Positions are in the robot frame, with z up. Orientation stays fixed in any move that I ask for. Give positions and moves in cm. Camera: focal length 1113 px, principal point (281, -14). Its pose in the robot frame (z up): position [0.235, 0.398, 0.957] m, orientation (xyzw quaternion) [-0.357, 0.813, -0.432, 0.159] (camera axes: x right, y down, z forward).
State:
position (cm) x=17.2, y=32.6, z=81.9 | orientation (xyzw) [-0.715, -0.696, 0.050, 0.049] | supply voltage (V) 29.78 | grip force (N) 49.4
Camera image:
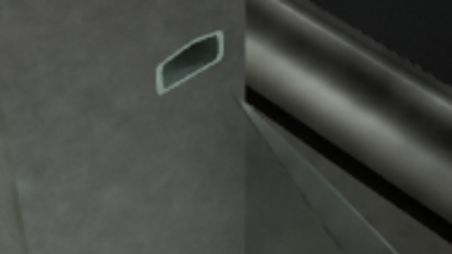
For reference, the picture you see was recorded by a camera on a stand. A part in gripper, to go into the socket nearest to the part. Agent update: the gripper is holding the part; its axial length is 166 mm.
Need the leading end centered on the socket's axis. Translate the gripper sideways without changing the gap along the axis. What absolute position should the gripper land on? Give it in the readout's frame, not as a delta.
x=17.2, y=32.6, z=81.9

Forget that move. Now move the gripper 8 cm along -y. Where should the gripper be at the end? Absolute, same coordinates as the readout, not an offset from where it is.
x=17.2, y=24.6, z=81.9
